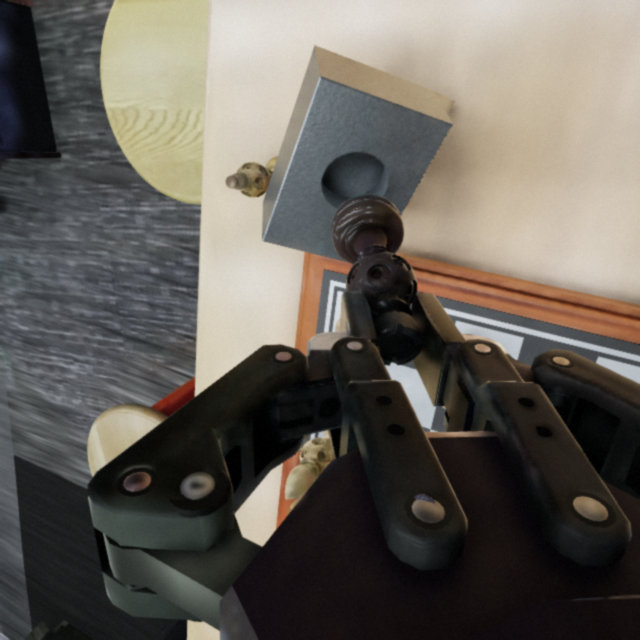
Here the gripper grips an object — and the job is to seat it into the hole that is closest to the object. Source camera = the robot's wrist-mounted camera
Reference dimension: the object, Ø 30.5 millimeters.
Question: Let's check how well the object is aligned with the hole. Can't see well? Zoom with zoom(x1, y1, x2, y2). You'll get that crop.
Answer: zoom(230, 90, 560, 420)
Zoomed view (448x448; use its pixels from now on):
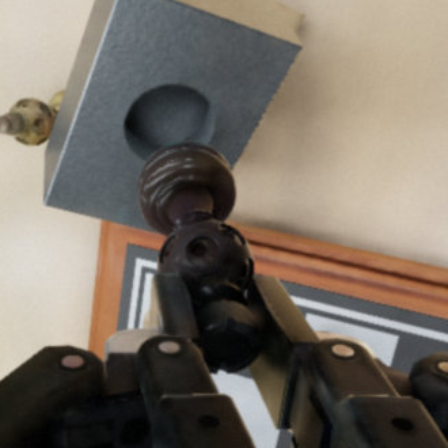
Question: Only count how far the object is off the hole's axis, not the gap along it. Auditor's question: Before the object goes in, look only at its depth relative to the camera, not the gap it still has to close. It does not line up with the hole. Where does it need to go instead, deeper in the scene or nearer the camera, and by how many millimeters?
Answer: Nearer the camera, 4 mm
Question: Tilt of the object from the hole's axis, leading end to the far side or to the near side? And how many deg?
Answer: 6.3° to the far side
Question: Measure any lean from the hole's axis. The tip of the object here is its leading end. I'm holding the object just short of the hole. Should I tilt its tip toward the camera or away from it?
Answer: Toward the camera.
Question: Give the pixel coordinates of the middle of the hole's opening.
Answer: (169, 126)
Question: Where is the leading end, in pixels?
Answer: (183, 182)
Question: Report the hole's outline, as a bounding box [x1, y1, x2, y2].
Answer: [124, 84, 215, 165]
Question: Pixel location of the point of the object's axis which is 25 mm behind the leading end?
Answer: (194, 225)
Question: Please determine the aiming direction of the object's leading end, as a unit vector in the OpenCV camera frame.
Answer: [-0.05, -0.64, 0.76]
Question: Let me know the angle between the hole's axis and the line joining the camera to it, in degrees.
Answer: 31.9
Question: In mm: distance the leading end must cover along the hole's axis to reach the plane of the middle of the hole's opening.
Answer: 27 mm
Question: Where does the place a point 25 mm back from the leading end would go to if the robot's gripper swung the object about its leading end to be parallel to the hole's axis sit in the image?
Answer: (194, 233)
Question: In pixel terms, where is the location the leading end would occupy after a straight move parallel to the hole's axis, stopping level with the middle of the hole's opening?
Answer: (173, 137)
